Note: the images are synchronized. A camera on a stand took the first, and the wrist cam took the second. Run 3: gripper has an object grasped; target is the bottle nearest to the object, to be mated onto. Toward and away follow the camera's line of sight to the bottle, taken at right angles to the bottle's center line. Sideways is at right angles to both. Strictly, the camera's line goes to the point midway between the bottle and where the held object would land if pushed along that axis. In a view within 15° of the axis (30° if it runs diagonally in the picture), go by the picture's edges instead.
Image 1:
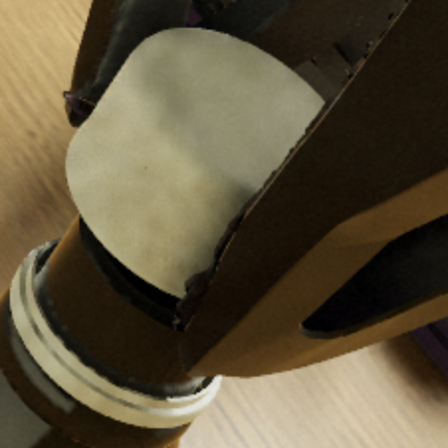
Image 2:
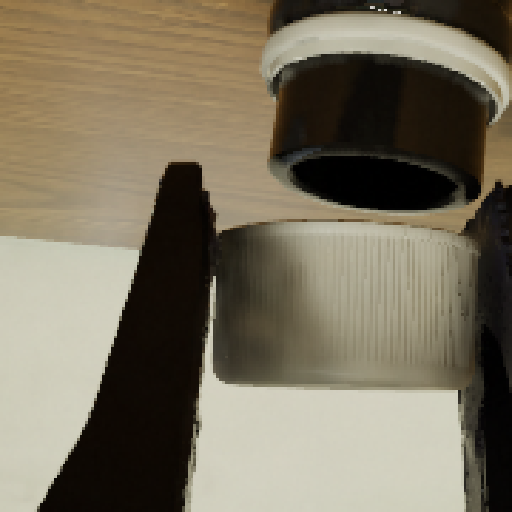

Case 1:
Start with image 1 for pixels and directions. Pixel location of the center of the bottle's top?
(171, 257)
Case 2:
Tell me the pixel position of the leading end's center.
(179, 206)
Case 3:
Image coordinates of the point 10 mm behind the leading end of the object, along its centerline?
(222, 149)
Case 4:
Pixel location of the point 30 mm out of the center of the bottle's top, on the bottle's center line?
(314, 65)
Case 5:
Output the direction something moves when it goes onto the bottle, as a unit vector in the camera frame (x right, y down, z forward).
[-0.47, 0.71, 0.53]
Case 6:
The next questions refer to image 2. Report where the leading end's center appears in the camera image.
(347, 242)
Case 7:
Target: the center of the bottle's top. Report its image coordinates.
(374, 185)
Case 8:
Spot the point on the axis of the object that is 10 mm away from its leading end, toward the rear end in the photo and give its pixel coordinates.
(345, 331)
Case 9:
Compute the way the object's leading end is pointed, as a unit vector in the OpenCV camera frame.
[0.02, -0.98, 0.19]
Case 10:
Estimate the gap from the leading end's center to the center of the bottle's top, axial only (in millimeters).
6.4 mm
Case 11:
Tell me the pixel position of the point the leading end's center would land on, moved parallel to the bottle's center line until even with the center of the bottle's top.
(354, 188)
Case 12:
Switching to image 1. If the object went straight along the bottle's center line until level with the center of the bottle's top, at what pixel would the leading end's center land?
(151, 244)
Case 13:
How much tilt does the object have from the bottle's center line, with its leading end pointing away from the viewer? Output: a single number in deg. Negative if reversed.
7
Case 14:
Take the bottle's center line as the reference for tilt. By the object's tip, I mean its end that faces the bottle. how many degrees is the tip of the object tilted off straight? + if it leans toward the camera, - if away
-7°
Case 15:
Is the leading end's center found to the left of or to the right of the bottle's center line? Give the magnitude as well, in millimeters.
Left, 2.8 mm
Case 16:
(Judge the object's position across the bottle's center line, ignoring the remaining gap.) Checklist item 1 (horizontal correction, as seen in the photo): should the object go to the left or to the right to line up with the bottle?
Right
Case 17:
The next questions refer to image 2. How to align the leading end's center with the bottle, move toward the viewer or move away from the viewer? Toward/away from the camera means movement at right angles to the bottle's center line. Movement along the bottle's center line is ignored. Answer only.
Toward
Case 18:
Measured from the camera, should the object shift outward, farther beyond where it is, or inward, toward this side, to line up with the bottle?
Inward
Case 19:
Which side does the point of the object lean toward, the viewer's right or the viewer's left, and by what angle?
The viewer's left, 5°
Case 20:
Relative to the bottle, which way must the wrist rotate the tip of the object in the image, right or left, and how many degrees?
Right, 5 degrees
